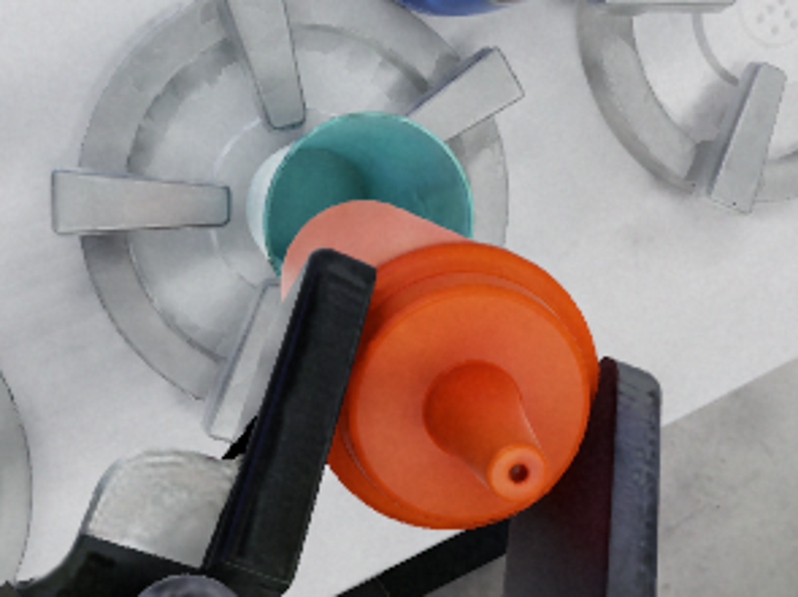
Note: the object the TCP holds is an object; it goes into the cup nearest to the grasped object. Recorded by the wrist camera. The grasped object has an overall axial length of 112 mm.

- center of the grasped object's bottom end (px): (362, 282)
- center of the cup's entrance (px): (372, 222)
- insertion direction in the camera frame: [-0.23, -0.14, 0.96]
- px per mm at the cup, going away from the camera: 4.3
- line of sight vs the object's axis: 11°
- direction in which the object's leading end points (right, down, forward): [-0.10, -0.16, 0.98]
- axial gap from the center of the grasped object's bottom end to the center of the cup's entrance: 9 mm
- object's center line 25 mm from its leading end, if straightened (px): (398, 299)
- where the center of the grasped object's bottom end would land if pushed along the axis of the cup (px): (351, 277)
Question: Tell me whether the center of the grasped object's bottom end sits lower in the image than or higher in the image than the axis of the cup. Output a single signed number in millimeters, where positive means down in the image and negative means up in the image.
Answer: 13
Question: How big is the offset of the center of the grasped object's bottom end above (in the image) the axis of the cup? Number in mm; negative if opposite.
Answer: -13
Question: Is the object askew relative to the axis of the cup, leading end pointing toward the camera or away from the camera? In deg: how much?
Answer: 7° away
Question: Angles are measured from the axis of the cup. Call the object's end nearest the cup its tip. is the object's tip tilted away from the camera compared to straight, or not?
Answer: yes
